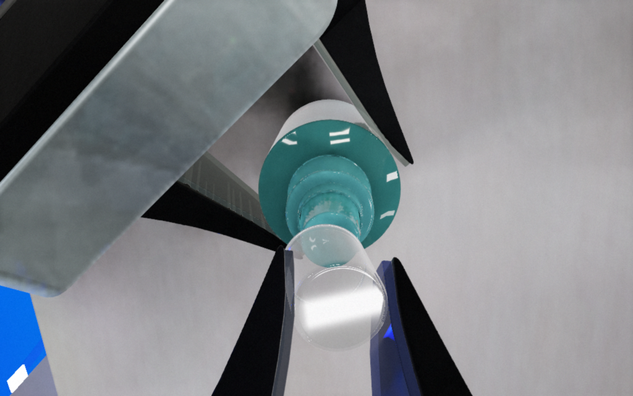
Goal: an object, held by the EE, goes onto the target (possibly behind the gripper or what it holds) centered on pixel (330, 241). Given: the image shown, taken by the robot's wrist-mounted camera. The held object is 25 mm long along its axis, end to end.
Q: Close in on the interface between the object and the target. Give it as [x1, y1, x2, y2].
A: [230, 200, 410, 380]
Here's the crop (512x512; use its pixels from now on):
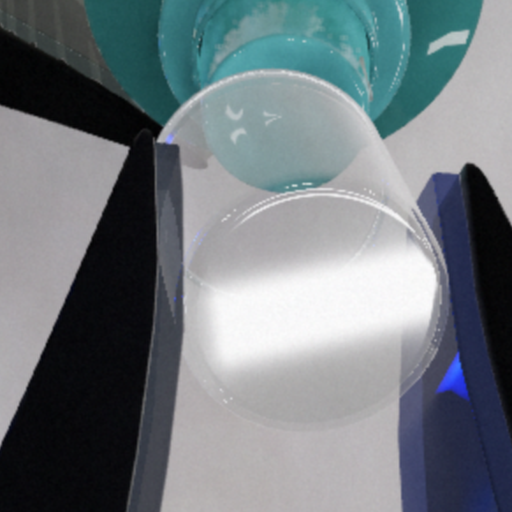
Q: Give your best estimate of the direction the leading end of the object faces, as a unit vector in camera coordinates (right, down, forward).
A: [-0.11, -0.22, 0.97]
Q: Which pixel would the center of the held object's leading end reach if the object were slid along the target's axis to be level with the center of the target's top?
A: (268, 167)
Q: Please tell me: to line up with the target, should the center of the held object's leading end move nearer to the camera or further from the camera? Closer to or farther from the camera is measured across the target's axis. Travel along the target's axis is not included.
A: nearer
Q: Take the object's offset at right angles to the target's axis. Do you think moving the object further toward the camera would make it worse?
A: No
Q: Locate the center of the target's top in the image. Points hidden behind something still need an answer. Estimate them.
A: (285, 117)
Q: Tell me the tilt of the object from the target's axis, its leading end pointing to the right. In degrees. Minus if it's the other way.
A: -8.1
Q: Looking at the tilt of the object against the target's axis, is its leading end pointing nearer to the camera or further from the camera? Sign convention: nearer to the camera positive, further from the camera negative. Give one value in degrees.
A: -3.4
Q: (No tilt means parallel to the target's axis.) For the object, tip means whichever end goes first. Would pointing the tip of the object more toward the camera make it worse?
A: No
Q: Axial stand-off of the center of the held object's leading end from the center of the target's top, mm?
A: 4.4 mm
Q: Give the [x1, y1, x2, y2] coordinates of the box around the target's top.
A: [201, 36, 370, 195]
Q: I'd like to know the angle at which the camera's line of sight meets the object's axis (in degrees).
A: 20.7°
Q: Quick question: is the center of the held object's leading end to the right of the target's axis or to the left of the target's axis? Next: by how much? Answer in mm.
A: left, 1.3 mm
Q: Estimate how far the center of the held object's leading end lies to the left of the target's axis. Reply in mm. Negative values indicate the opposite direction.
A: 1.3
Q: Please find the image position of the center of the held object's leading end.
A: (267, 187)
